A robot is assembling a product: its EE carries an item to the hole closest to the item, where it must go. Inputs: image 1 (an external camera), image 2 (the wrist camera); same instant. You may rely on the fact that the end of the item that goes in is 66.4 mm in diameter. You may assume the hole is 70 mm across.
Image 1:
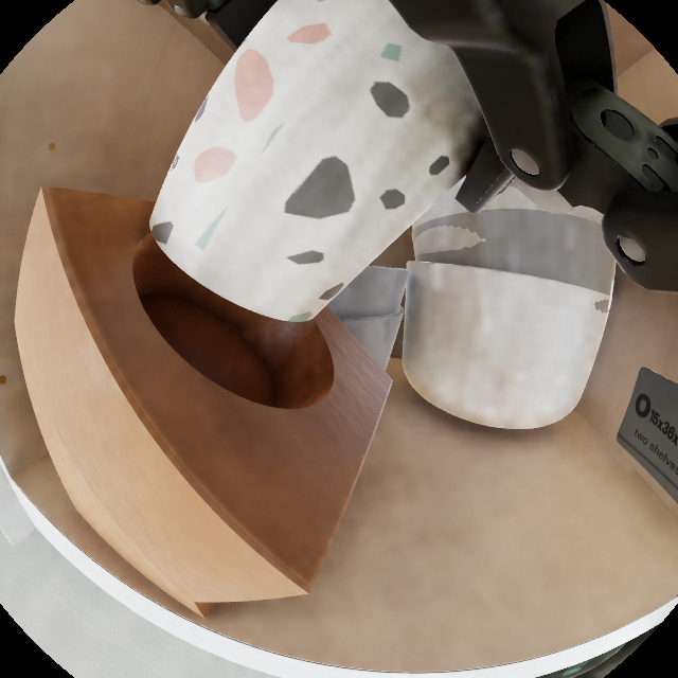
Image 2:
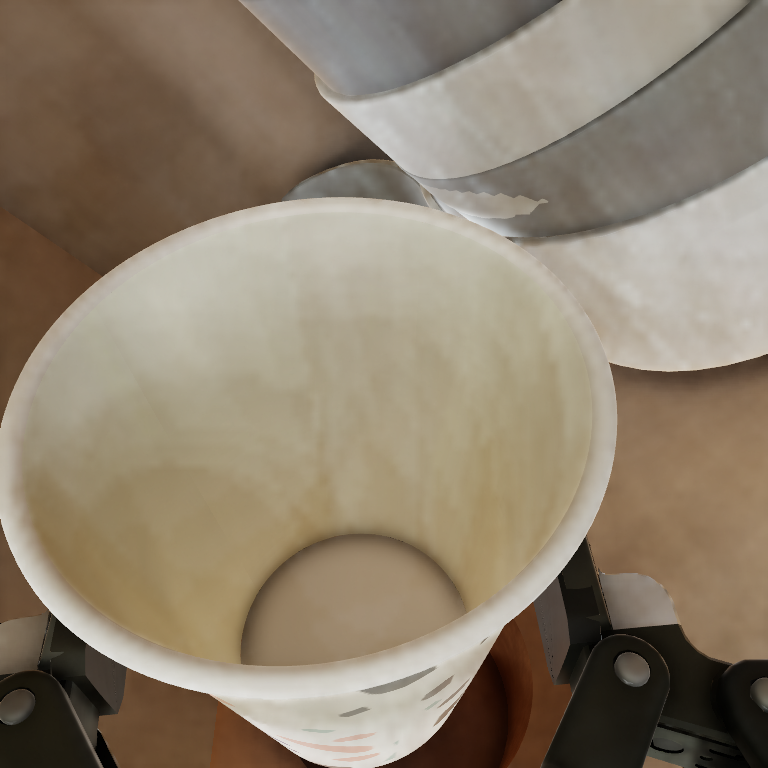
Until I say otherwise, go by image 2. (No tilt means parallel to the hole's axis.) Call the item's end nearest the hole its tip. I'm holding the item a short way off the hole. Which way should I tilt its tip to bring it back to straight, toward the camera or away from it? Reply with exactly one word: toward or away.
toward

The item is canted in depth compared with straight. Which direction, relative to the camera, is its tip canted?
Away from the camera

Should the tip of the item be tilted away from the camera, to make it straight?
No

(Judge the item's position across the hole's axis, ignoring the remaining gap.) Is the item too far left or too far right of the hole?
left

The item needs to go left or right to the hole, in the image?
Right

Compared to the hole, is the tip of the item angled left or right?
Right.
